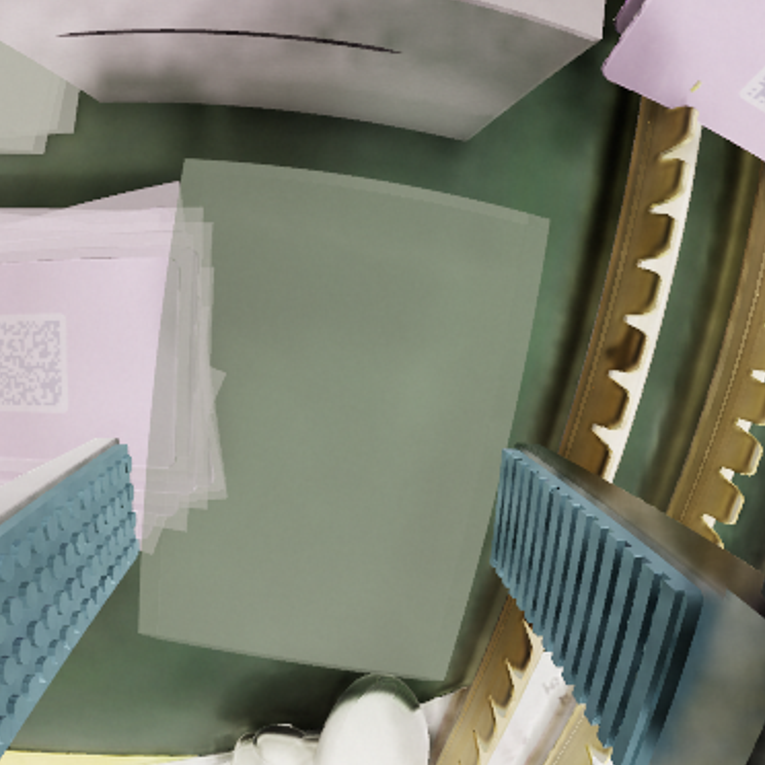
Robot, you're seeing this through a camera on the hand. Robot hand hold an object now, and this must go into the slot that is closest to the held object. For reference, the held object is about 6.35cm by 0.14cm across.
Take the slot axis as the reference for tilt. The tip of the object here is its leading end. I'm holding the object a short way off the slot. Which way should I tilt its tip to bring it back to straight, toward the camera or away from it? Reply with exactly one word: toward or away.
toward
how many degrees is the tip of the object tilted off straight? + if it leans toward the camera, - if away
-5°
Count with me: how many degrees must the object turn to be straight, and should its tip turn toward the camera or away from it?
5 degrees, toward the camera.
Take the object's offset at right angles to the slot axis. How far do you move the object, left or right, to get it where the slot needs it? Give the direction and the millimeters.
29.2 mm left
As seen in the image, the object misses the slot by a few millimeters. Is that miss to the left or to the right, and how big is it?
To the right, 29.2 mm
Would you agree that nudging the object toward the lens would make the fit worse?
Yes
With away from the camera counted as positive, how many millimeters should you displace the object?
6.3 mm
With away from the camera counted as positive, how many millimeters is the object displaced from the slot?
-6.3 mm
